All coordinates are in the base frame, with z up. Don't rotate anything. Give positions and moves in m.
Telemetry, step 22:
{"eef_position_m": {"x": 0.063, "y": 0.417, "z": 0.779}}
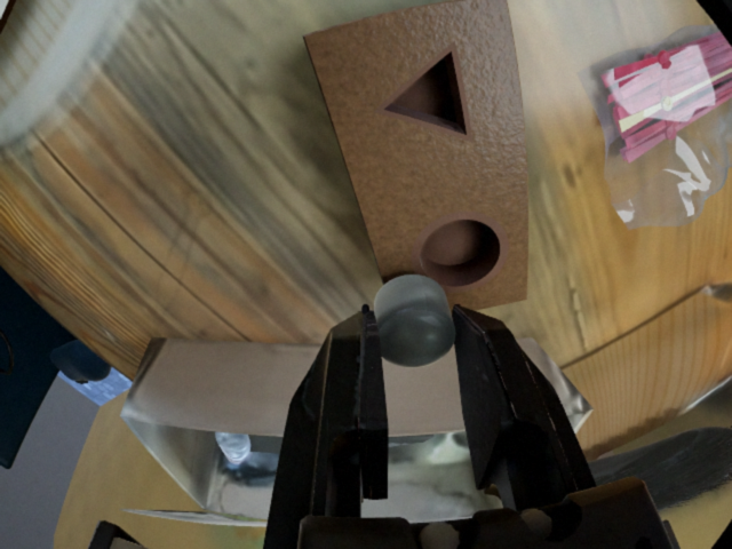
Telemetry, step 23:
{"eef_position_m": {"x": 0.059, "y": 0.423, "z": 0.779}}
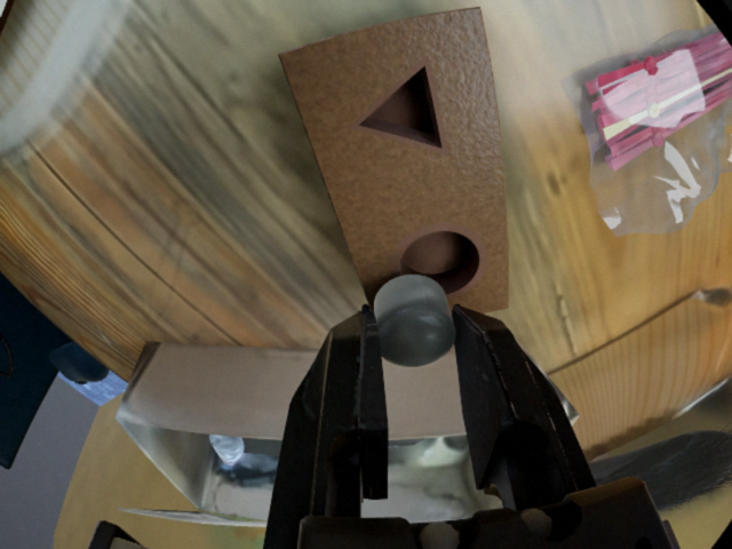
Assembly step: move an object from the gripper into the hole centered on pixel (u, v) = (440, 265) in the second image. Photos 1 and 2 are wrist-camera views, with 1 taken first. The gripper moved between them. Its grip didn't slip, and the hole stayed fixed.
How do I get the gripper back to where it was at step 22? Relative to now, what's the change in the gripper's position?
{"x": 0.004, "y": -0.006, "z": 0.000}
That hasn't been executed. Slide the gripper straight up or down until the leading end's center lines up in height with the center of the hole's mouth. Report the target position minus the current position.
{"x": 0.000, "y": 0.000, "z": -0.004}
